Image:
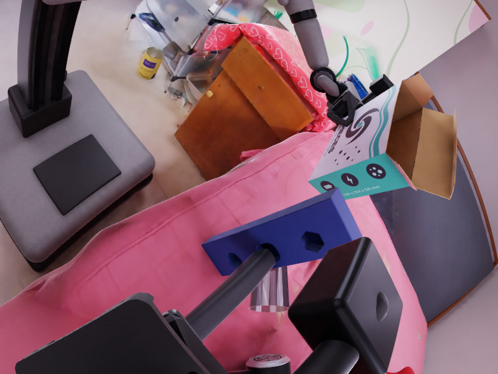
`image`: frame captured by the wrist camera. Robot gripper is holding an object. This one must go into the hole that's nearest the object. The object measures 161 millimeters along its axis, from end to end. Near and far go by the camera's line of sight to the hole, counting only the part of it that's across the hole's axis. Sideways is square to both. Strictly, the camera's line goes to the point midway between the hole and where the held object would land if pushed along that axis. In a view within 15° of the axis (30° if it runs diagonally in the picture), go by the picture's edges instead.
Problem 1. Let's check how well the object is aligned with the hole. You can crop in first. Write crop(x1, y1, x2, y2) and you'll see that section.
crop(200, 230, 300, 330)
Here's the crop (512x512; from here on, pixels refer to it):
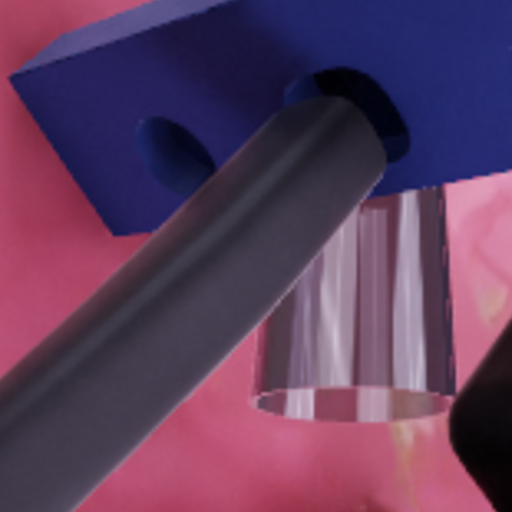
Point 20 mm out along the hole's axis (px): (291, 181)
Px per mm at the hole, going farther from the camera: 3.3

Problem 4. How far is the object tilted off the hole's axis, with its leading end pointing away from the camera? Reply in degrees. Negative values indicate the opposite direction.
8

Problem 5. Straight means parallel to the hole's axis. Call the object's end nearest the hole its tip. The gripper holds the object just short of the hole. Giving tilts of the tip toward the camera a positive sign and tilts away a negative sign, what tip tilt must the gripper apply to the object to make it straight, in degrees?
+8°
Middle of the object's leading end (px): (328, 144)
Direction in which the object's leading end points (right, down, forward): [0.49, -0.28, 0.83]
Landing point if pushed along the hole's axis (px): (337, 133)
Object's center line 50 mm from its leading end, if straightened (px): (179, 308)
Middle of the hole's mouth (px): (345, 120)

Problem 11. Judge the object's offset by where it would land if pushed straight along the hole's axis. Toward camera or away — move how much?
4.6 mm toward the camera.

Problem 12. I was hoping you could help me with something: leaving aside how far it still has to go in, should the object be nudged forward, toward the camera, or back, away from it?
forward
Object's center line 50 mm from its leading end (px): (194, 291)
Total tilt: 8°
